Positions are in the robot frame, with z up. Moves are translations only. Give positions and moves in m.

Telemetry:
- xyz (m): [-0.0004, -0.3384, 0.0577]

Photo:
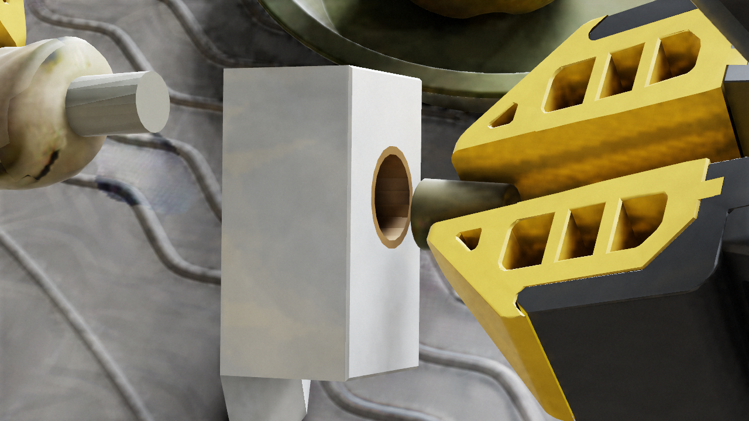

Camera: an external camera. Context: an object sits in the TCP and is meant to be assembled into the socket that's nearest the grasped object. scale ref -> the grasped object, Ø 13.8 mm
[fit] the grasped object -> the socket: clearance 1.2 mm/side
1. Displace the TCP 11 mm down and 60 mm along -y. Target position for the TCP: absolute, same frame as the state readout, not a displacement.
[-0.0004, -0.3984, 0.0467]
